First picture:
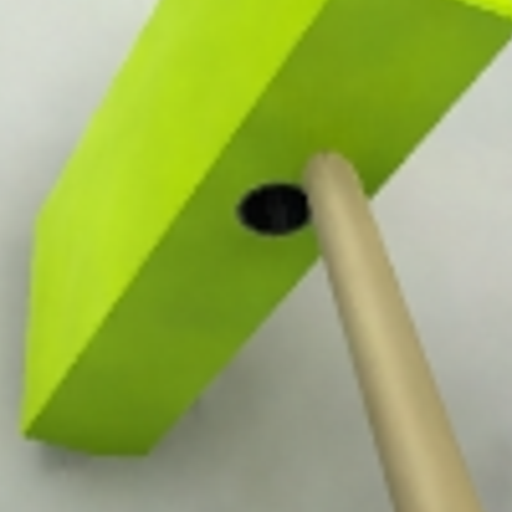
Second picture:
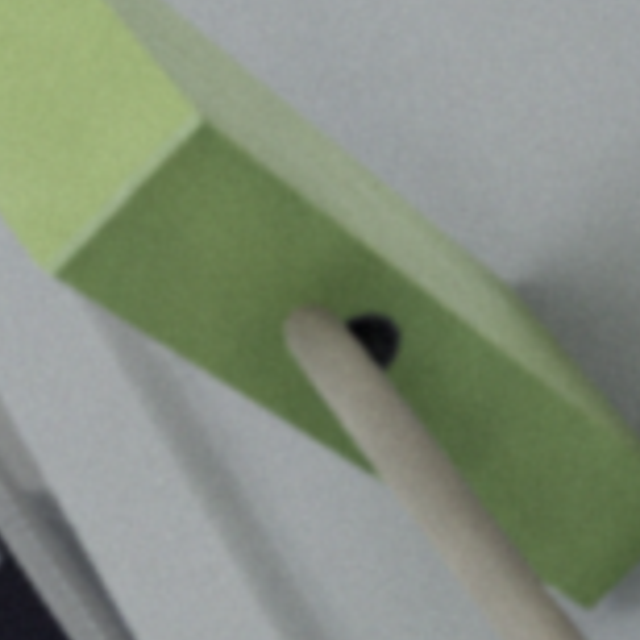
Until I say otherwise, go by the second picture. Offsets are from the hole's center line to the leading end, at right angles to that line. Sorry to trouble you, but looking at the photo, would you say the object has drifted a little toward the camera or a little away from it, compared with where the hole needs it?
toward
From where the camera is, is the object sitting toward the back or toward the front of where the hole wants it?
front
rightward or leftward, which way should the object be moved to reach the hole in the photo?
rightward
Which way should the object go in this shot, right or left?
It should go right.
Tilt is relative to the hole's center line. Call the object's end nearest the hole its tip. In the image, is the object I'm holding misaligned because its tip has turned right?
Yes
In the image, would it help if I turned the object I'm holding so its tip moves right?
No
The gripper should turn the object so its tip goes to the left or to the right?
So the tip goes to the left.
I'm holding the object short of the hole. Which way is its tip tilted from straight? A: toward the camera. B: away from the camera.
B
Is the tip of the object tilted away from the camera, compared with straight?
Yes
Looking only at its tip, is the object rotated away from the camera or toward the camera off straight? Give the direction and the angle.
Away from the camera, 2°
